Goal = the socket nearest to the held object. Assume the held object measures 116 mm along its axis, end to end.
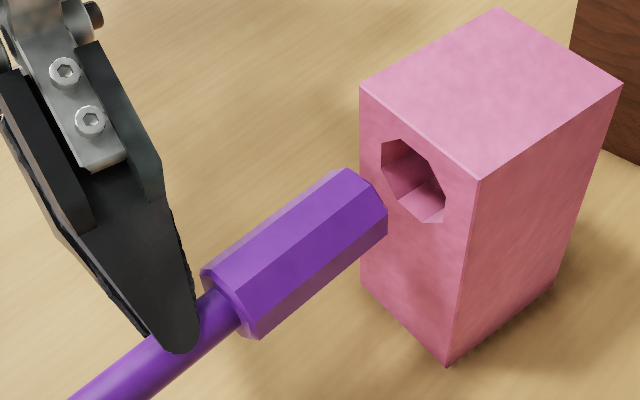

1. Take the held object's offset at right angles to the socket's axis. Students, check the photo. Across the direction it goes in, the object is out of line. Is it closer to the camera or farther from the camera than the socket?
Farther
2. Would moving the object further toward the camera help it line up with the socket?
Yes
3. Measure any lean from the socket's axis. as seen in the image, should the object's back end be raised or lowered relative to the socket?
it should be raised.
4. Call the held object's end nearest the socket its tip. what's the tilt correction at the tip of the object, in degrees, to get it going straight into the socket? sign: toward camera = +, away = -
+2°
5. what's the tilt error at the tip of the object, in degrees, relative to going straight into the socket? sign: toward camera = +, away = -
-2°
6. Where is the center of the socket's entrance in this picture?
(411,182)
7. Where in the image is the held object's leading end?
(362,199)
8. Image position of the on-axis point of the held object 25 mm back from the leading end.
(280,264)
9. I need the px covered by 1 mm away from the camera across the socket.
2.0
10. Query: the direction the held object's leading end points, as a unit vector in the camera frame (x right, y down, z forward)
[0.73, -0.56, 0.40]
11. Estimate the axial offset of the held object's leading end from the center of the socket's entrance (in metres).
0.0123 m
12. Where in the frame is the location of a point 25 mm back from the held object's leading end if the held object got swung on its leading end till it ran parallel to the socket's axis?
(272,256)
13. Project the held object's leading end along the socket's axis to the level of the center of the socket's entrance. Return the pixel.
(402,173)
